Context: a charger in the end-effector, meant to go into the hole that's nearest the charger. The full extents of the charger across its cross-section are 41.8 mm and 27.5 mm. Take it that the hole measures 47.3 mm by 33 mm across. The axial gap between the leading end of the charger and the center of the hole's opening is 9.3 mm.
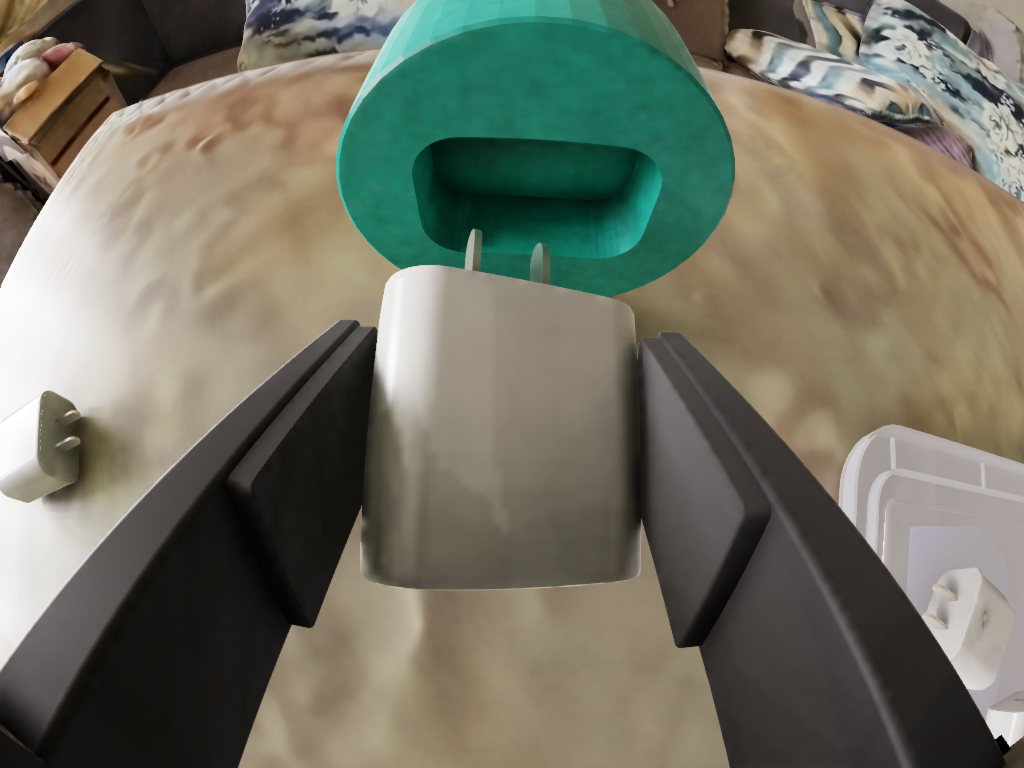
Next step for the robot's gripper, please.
Swing the charger's tail end 6° nearer to the camera, pivoting on its leading end. Twist it 18° anticlockwise, as seen from its tail end. Move the charger 5.2 mm to the right. Then push it straight in.

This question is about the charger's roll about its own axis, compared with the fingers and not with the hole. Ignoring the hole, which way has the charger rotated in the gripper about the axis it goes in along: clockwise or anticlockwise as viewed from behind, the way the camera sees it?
clockwise

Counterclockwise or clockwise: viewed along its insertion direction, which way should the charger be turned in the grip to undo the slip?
It should be turned counterclockwise in the grip.

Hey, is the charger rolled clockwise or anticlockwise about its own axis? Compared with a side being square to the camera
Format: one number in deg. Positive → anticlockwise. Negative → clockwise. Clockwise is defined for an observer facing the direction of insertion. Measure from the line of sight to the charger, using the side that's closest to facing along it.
-18

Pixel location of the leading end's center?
[507, 238]

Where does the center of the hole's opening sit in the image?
[535, 204]

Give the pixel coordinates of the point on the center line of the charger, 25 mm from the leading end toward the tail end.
[503, 366]

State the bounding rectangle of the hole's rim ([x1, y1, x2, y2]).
[411, 137, 661, 258]

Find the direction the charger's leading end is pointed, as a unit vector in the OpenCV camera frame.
[0.03, -0.96, 0.26]

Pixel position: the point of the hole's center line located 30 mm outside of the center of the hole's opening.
[535, 337]

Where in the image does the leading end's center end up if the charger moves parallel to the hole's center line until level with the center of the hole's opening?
[509, 203]

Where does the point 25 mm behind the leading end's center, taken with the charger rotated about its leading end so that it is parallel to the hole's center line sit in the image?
[502, 360]
